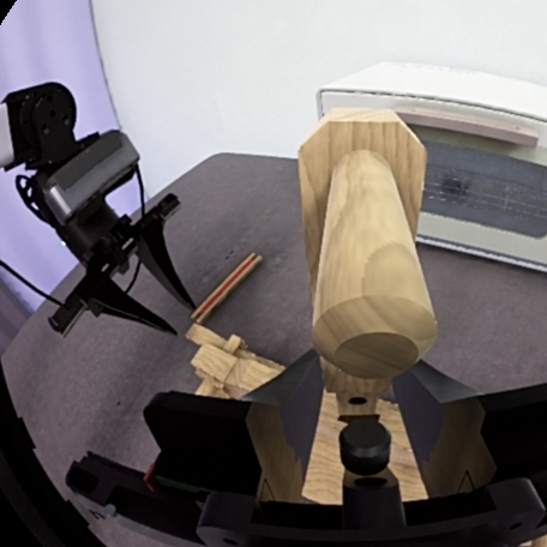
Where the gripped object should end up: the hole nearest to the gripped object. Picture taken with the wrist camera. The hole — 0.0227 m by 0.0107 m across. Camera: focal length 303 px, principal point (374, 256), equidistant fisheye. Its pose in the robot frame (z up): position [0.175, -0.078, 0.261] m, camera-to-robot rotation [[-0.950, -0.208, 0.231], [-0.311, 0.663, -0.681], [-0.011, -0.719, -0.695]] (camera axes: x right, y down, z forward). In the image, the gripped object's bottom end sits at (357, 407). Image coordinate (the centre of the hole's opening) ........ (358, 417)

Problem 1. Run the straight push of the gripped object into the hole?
Not yet. Swing the gripped object's top 5° to the left and 7° toward the viewer, pivoting on its leading end. Twist it 22° clockwise, as seen from its top. Move the gripped object 2.7 mm toward the viewer. Then guide it straight in.
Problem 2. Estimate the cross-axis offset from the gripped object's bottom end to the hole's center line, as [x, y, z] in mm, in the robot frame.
[-1.0, 2.6, 0.0]
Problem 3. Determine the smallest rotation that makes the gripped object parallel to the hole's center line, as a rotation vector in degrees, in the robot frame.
[-8, 1, 0]
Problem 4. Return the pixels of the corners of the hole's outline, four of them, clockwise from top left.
(344, 404), (379, 415), (374, 431), (337, 419)
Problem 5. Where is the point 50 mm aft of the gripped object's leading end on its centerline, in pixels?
(357, 361)
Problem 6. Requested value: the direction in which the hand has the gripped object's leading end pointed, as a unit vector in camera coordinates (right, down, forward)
[-0.05, 0.80, 0.60]
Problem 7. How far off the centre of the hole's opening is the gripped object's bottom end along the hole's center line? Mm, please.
Unclear at this size: probably 0 to 19 mm. A closer look would help.
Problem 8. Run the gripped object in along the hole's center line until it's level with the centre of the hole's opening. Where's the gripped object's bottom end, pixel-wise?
(358, 413)
